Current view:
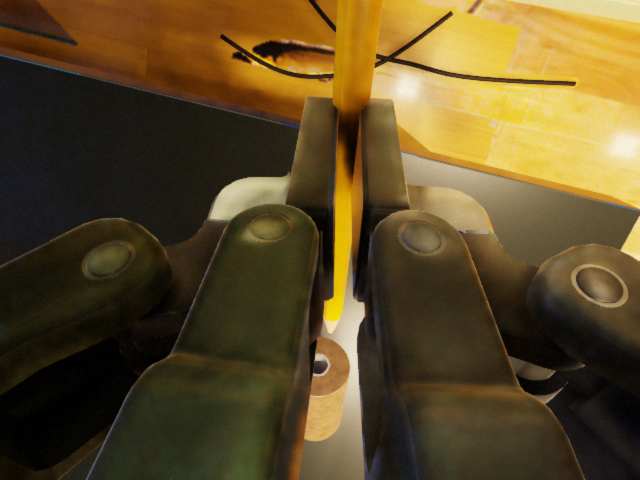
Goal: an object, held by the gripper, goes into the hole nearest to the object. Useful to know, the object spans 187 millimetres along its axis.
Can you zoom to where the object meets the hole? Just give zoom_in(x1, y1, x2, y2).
zoom_in(240, 260, 390, 410)
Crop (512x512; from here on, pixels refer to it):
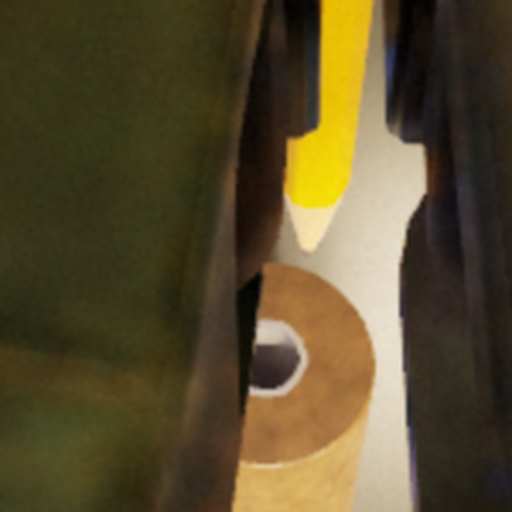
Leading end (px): (307, 255)
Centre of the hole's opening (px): (264, 357)
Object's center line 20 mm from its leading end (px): (315, 163)
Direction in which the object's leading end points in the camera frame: [-0.02, 0.65, 0.76]
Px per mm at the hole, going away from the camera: 8.1
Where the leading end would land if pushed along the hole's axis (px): (303, 296)
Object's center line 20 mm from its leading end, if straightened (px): (316, 149)
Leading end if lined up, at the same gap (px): (267, 317)
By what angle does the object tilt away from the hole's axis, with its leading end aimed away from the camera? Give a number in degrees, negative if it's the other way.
5
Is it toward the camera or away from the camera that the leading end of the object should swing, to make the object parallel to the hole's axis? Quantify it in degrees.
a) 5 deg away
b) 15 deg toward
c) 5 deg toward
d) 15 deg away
c
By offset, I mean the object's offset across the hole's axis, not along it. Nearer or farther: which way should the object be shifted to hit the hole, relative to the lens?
Nearer
